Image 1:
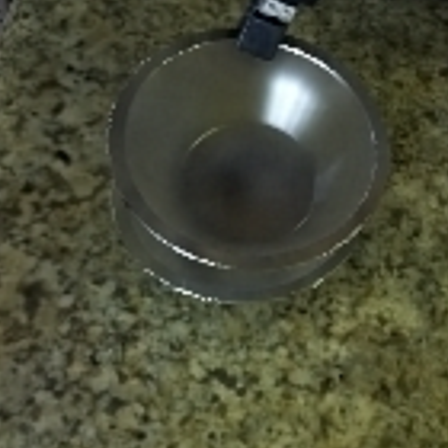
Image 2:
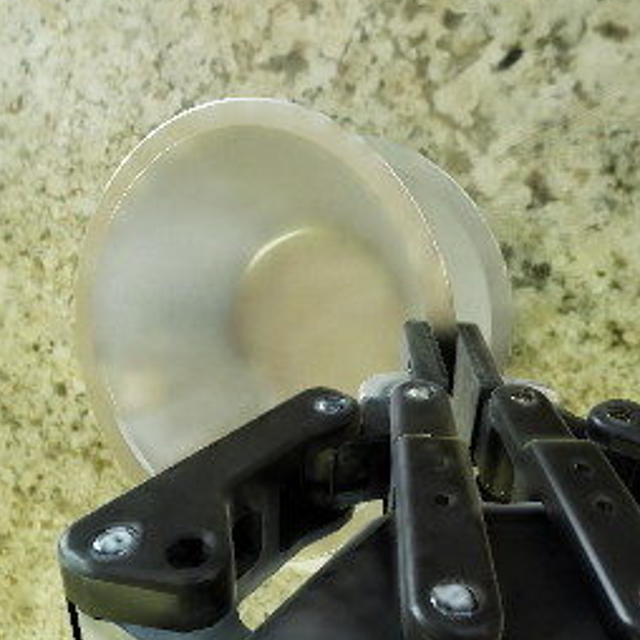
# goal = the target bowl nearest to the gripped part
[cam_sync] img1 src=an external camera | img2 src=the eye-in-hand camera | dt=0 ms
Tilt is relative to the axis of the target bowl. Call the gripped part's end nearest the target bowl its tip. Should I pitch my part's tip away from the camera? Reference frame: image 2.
Yes.
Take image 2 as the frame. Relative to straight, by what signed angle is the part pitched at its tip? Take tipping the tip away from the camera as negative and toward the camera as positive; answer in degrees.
+9°
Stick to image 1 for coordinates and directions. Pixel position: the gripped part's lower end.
(246, 184)
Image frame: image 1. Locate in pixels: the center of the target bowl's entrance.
(242, 191)
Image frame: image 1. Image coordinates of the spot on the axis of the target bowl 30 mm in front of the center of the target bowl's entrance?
(245, 157)
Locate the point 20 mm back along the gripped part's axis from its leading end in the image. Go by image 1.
(249, 166)
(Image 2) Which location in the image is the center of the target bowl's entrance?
(323, 322)
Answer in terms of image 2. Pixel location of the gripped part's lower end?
(318, 327)
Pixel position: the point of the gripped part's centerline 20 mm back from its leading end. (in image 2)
(288, 332)
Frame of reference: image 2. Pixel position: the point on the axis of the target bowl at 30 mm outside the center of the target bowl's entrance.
(290, 327)
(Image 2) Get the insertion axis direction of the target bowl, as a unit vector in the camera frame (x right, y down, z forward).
[0.30, -0.11, 0.95]
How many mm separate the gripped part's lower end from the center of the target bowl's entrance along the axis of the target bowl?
Unclear from this far: roughly 0 to 13 mm. A closer look would settle it.
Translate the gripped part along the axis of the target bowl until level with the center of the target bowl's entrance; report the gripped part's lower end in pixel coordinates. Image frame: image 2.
(324, 326)
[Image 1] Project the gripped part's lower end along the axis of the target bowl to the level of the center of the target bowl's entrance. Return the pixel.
(245, 190)
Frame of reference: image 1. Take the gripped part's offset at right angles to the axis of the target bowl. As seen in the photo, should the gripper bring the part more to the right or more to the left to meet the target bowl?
It should bring it more to the left.
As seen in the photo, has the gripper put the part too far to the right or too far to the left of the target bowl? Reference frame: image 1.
It has put it too far to the right.
